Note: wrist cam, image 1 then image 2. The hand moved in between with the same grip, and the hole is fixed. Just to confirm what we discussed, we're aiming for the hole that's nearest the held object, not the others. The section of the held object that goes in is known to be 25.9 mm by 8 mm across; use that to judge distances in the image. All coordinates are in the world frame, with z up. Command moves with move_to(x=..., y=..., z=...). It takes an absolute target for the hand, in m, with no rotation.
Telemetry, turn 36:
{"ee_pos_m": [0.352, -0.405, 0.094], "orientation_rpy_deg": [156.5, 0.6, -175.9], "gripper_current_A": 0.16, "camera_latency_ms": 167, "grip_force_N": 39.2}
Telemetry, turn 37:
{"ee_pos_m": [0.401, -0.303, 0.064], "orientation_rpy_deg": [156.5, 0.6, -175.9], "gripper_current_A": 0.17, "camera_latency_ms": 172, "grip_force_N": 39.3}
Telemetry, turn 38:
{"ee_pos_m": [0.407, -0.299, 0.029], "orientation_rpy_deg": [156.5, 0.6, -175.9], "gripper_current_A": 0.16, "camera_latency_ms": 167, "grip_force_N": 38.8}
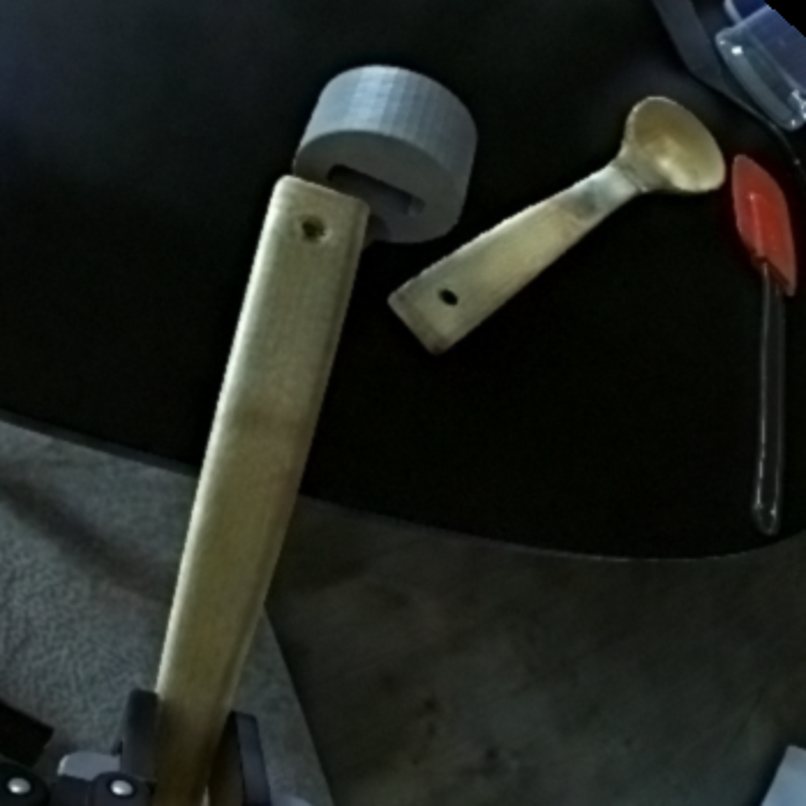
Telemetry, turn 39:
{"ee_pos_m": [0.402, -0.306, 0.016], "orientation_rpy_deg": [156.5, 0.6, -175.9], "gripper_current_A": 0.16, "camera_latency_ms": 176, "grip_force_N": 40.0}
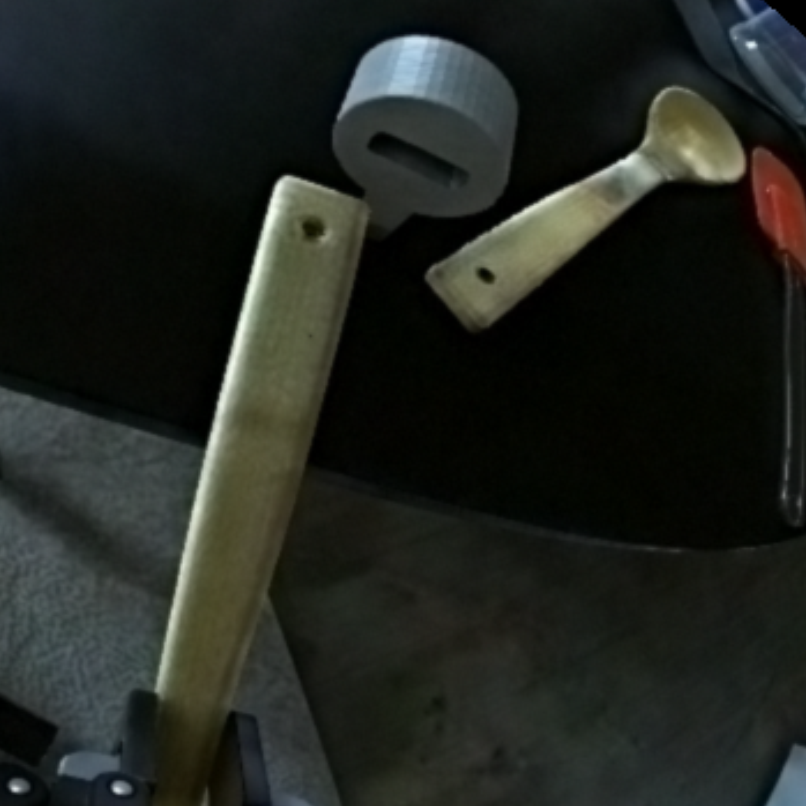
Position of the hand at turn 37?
[0.401, -0.303, 0.064]

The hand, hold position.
move_to(x=0.402, y=-0.306, z=0.016)
